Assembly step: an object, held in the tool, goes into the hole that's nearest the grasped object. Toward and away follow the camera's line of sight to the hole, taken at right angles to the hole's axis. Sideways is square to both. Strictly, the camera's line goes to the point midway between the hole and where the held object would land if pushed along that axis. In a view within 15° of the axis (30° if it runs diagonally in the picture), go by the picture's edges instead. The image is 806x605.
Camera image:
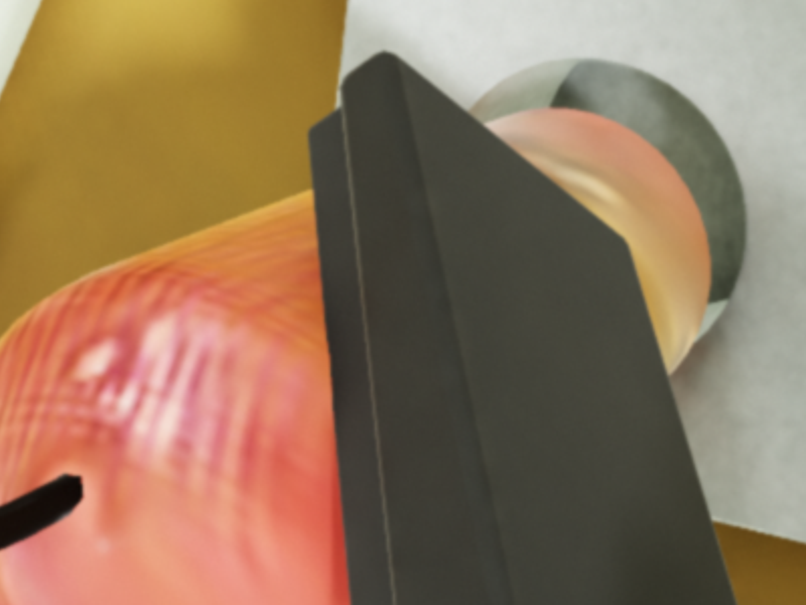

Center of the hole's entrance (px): (586, 219)
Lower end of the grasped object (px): (562, 261)
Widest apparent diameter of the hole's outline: 326 px
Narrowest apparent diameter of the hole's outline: 303 px
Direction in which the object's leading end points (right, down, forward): [0.36, -0.21, 0.91]
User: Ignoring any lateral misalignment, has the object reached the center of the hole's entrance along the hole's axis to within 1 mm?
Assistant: Yes
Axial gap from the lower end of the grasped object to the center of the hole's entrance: 0.4 mm
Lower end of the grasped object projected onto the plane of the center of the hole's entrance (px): (564, 260)
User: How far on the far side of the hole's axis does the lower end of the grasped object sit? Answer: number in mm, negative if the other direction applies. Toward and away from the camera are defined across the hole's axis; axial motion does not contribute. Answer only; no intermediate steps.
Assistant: +3.6
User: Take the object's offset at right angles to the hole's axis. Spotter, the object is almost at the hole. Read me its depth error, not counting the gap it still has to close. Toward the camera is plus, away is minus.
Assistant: -3.6 mm
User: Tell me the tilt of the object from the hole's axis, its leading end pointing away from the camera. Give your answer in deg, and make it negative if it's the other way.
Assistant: 0
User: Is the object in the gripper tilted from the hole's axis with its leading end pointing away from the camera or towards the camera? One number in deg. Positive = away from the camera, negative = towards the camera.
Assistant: 0
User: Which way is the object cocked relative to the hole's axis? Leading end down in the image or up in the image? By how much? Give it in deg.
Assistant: 1 degree down
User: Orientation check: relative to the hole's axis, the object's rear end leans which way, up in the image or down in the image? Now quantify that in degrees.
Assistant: 1 degree up
